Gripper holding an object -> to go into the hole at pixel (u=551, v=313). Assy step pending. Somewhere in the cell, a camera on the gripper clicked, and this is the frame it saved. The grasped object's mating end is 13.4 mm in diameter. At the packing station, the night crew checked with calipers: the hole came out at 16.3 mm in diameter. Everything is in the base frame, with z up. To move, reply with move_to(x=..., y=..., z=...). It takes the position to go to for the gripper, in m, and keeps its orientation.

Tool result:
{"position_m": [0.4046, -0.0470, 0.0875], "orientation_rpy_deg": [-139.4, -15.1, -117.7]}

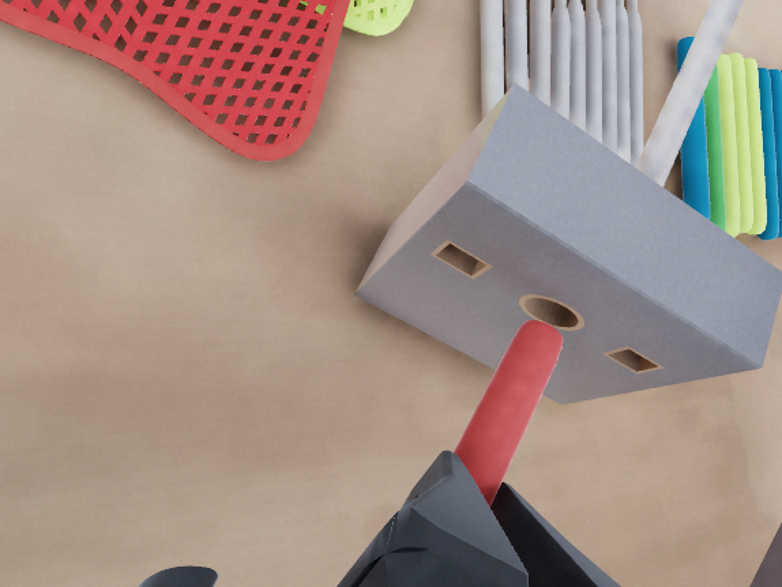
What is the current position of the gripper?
[0.4046, -0.0470, 0.0875]
